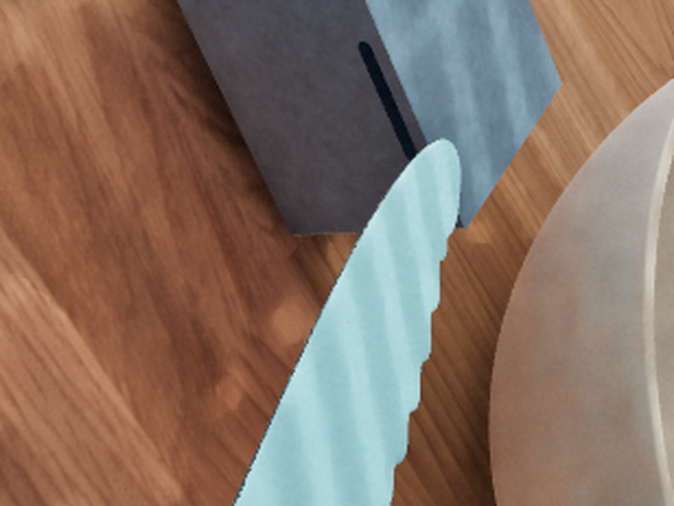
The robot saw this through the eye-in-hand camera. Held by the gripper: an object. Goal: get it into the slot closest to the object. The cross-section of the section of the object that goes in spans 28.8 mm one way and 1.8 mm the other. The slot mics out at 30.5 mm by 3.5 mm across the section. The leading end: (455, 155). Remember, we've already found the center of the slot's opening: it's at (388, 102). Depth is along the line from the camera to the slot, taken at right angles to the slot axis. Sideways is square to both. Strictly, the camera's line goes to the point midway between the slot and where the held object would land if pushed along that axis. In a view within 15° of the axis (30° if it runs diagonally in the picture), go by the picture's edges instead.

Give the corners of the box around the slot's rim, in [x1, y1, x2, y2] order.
[358, 41, 418, 161]
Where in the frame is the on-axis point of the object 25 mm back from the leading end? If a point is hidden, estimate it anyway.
(425, 222)
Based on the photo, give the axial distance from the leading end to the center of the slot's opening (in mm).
3.3
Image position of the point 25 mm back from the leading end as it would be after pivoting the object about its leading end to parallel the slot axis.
(399, 232)
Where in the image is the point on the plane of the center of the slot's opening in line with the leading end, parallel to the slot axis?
(462, 145)
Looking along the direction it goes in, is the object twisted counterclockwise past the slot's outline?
No.
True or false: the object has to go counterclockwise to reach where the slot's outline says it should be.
True.
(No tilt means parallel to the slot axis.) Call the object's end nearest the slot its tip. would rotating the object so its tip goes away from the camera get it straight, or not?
no
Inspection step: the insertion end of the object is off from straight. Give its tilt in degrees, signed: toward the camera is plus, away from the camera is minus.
-14°
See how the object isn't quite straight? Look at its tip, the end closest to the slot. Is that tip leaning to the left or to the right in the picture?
Left
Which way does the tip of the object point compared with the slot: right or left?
Left
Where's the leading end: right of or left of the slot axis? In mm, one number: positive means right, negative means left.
17.9
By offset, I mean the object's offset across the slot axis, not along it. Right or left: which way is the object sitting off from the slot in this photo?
right
